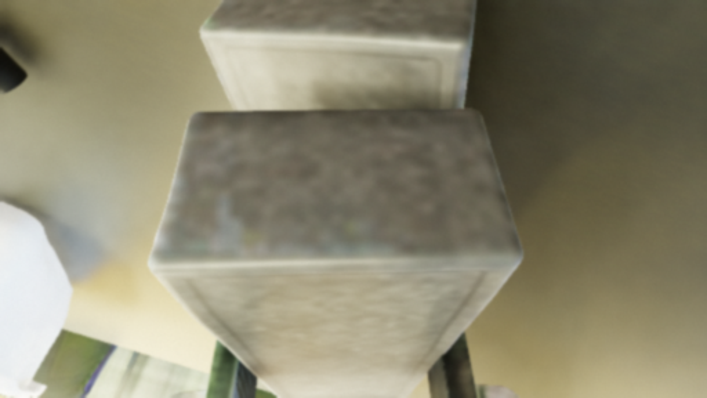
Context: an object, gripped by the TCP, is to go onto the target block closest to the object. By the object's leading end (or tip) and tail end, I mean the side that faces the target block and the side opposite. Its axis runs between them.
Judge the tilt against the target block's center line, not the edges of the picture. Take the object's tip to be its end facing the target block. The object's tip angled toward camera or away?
away
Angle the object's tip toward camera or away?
toward
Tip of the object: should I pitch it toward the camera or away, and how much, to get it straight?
Toward, 2°
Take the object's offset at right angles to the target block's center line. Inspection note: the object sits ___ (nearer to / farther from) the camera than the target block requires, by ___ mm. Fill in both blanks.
Farther from, 7.2 mm
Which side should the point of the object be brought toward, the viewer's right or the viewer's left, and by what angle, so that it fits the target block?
The viewer's right, 15°
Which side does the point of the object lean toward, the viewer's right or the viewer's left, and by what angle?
The viewer's left, 15°
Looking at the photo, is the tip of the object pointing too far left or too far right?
It's pointing too far left.
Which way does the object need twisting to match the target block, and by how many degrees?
Counterclockwise, 7°
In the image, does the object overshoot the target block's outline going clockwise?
Yes.
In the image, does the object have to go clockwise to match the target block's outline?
No.
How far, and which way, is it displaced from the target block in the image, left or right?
1.7 mm left
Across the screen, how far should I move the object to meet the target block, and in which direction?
1.7 mm to the right
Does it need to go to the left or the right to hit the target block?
right
